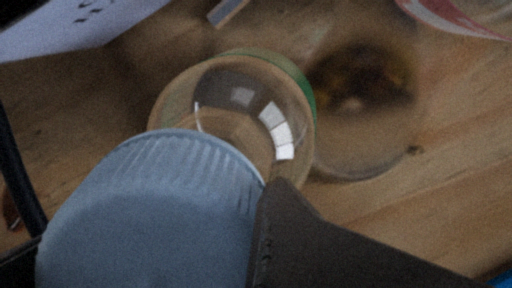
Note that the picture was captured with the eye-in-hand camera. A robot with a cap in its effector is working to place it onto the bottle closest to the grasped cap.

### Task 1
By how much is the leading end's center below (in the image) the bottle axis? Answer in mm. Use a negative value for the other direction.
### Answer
0.1
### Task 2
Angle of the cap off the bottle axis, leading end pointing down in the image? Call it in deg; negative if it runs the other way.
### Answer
-3
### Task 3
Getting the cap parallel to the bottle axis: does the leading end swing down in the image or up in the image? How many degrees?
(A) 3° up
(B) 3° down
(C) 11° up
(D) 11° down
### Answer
B
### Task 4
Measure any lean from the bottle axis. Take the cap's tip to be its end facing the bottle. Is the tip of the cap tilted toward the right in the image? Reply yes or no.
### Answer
no
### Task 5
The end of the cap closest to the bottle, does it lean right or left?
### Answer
It leans left.
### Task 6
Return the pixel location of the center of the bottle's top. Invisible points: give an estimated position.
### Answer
(198, 188)
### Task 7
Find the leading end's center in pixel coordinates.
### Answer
(178, 220)
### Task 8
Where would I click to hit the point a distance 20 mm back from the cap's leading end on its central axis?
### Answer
(155, 281)
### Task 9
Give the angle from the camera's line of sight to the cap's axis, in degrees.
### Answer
25°
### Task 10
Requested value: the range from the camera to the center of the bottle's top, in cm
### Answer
11.5 cm
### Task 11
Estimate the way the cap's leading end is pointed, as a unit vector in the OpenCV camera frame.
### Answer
[0.02, -0.28, 0.96]
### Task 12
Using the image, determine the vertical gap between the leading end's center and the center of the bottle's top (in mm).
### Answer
18.0 mm
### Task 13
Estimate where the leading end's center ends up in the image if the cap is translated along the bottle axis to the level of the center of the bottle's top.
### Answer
(199, 188)
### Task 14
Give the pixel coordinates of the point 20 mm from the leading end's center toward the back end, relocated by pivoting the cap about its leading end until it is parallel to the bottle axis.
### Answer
(144, 272)
